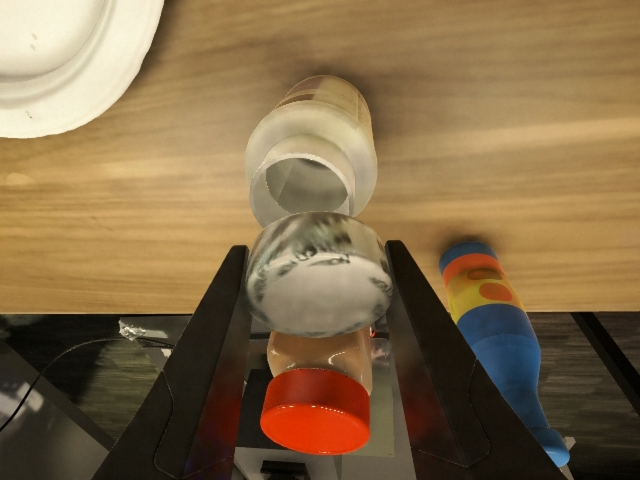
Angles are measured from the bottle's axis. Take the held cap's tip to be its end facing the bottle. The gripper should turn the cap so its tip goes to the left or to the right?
So the tip goes to the right.

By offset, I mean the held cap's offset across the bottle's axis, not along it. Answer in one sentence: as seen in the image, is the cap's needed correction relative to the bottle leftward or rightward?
Its needed correction is leftward.

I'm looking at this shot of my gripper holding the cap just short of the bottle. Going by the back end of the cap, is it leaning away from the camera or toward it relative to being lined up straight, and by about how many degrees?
Away from the camera, 9°

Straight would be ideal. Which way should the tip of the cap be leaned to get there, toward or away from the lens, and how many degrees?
Away from the lens, 9°

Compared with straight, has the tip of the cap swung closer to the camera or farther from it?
closer

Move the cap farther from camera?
No

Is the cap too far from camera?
Yes
